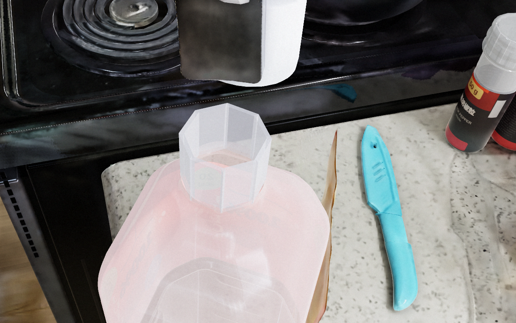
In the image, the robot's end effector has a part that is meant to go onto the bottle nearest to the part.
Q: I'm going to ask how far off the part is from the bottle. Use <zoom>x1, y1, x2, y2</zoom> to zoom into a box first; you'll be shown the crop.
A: <zoom>60, 0, 320, 260</zoom>
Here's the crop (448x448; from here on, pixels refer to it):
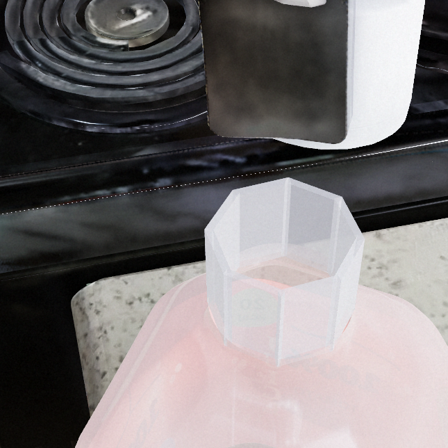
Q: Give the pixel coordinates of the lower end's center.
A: (313, 93)
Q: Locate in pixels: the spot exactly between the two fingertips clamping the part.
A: (301, 74)
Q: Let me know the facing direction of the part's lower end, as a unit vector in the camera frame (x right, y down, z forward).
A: [-0.15, 0.73, 0.67]
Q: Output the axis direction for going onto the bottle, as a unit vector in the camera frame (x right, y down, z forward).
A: [-0.08, 0.64, 0.77]
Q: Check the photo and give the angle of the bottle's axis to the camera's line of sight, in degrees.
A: 42°
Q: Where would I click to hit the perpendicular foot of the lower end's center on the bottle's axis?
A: (288, 162)
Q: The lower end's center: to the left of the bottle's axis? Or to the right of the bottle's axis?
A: Right
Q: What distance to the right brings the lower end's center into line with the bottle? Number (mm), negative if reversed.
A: -3.3
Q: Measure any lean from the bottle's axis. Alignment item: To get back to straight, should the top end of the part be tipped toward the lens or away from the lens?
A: The top end should be tipped 8° toward the lens.
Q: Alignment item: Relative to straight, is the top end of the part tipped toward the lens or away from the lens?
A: The top end is tipped 8° away from the lens.
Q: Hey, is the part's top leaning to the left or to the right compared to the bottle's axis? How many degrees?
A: Right, 4°
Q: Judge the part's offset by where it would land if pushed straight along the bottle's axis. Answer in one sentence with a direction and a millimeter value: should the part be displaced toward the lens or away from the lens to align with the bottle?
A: It should be displaced 17.2 mm toward the lens.
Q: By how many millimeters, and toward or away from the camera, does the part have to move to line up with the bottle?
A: 17.2 mm toward the camera.
